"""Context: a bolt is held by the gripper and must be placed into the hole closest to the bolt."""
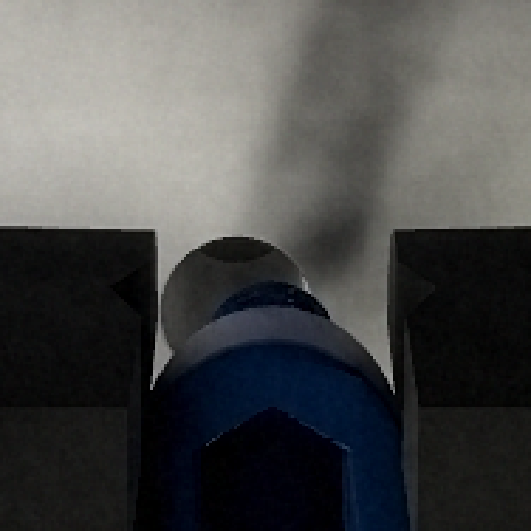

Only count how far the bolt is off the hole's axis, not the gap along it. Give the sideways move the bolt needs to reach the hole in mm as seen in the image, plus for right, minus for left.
-2.1 mm
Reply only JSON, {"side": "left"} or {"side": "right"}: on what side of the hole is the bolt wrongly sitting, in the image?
{"side": "right"}
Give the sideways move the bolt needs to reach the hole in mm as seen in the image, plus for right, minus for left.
-2.1 mm
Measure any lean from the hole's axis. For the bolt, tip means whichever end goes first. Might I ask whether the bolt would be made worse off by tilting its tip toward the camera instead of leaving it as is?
No
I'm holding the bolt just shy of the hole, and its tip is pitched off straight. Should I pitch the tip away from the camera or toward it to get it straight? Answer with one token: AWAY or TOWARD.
TOWARD
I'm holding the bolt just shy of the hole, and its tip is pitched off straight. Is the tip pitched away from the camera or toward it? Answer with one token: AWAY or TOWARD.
AWAY
